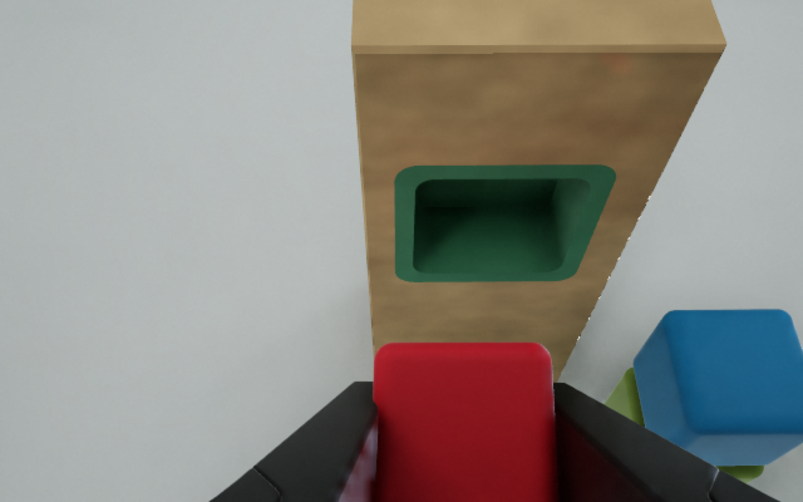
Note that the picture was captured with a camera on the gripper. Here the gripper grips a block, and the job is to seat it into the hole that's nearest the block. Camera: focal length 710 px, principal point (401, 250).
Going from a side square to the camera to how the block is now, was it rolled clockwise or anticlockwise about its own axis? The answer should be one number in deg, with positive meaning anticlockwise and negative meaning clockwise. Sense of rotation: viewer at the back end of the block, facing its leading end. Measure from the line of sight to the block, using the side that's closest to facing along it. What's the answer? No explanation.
-3

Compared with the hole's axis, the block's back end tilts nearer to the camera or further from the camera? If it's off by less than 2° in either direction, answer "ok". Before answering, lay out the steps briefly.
If it were straight, the block would be seen about 66° from end-on
It's seen about 83° from end-on
Its back end leans 83 - 66 = 17° further from the camera, so its leading end points nearer to the camera
Final answer: further

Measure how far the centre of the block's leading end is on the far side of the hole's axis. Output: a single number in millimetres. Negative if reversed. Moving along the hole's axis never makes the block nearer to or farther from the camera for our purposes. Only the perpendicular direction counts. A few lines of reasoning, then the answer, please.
Leading end at (458, 351), hole at (494, 230)
Gap along the axis ≈ 24.6 mm
Pushed straight in, it lands at (451, 221)
Its miss has a component of 12.7 px nearer to the camera
Scale that way ≈ 3.16 px/mm
Offset = 12.7 / 3.16 = 4.0 mm
Final answer: -4.0

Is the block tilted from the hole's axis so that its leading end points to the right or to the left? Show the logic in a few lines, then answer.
Leading end at (458, 351)
20 mm back along its center line: (460, 486)
If it were straight, that would be at (465, 482)
The difference has a component of 6.8 px to the left
At about 6.92 px/mm, that's 6.8 / 6.92 = 1.0 mm
Its back end leans asin(1.0 / 20) = 3° that way, so its leading end points to the right
Final answer: right

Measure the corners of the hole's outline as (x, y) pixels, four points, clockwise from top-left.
(415, 179), (595, 178), (559, 272), (412, 273)

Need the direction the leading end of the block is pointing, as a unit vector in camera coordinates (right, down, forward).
[0.00, -0.96, 0.26]
